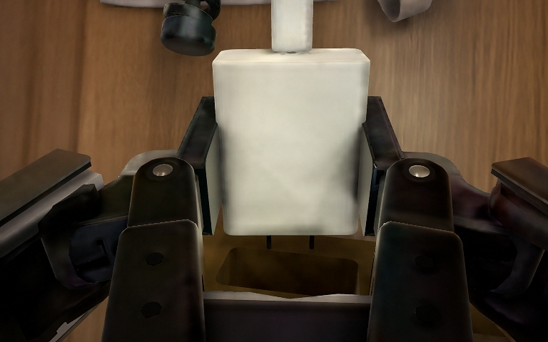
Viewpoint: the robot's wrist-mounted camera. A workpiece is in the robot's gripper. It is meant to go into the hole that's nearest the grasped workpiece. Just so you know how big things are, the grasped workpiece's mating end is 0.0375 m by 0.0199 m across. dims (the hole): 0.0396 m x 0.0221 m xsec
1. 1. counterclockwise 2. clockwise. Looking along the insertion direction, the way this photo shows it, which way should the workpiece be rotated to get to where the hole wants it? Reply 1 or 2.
2
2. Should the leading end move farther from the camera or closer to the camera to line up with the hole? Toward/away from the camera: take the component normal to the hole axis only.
Closer
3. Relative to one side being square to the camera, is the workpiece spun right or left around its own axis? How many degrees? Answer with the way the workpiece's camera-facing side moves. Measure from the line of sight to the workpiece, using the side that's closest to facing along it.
Right, 0.9°
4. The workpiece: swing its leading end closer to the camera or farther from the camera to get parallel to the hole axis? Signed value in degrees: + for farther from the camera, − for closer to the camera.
-5.8
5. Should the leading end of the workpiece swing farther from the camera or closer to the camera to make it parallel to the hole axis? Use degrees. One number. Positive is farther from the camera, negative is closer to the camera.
-5.8
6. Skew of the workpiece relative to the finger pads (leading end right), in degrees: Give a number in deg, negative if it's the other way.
1.5
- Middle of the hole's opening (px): (289, 271)
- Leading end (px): (290, 243)
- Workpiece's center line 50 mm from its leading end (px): (290, 78)
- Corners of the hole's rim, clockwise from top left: (231, 245), (358, 260), (360, 302), (212, 283)
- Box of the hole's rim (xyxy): [212, 245, 360, 302]
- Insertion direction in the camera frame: [-0.05, 0.95, 0.31]
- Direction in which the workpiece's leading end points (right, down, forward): [0.01, 0.91, 0.41]
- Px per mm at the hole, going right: 3.5
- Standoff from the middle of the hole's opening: 4.7 mm
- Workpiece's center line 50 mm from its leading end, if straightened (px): (300, 75)
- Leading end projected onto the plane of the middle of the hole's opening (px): (289, 257)
